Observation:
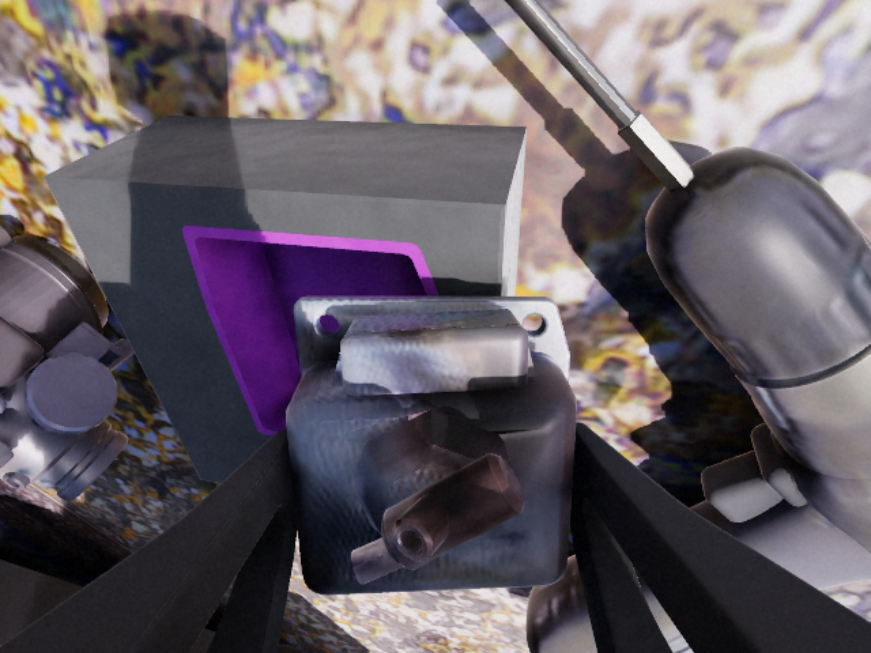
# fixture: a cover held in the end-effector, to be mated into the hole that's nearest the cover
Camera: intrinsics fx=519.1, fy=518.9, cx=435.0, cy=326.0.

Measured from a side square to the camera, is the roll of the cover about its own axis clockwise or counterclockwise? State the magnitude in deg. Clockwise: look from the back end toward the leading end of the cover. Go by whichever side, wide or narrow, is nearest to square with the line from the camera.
clockwise, 2°
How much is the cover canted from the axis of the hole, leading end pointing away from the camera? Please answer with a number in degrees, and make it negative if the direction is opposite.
25
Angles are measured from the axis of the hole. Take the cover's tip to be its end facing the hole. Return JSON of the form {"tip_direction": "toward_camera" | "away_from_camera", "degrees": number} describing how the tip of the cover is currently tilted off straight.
{"tip_direction": "away_from_camera", "degrees": 25}
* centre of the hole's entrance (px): (330, 359)
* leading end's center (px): (436, 439)
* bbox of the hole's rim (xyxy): [188, 236, 445, 458]
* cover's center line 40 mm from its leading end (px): (440, 568)
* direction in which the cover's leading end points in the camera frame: [-0.01, -0.28, 0.96]
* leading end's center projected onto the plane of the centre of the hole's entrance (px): (453, 378)
